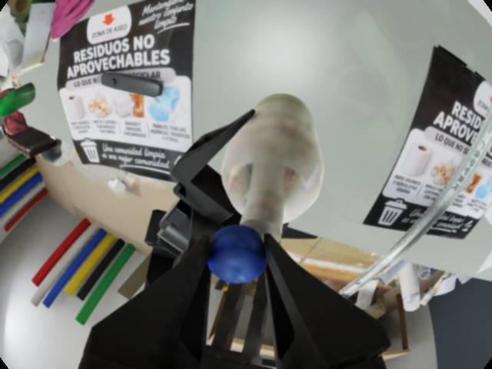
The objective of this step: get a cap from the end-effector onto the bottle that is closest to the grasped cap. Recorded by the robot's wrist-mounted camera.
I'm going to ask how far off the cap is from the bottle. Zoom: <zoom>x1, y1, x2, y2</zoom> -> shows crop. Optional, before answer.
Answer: <zoom>160, 190, 300, 330</zoom>
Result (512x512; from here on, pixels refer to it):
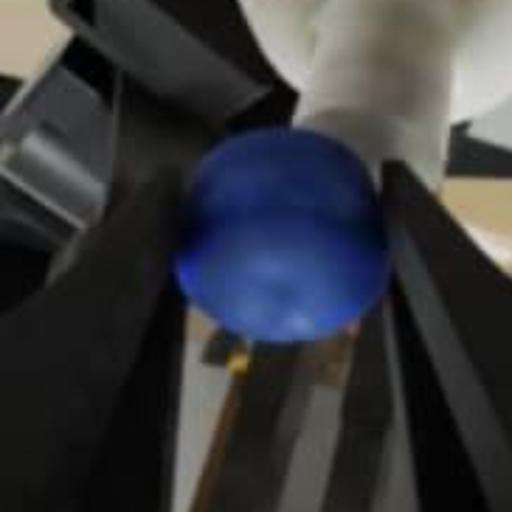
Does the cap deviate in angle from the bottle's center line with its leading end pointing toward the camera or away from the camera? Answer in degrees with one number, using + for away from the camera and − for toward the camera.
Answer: +20
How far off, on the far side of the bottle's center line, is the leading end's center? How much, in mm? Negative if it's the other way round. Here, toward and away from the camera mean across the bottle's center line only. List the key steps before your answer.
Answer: Leading end at (282, 209), bottle at (363, 163)
Gap along the axis ≈ 8.9 mm
Pushed straight on, it lands at (296, 163)
Its miss has a component of 17.0 px away from the camera
Scale that way ≈ 4.1 px/mm
Offset = 17.0 / 4.1 = 4.1 mm
Final answer: +4.1
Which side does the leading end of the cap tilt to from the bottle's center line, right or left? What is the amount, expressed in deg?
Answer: left, 11°
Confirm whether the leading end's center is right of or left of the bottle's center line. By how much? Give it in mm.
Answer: left, 9.8 mm
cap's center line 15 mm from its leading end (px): (283, 276)
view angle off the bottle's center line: 51°
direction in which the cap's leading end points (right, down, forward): [-0.04, -0.33, 0.94]
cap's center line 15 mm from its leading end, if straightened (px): (255, 294)
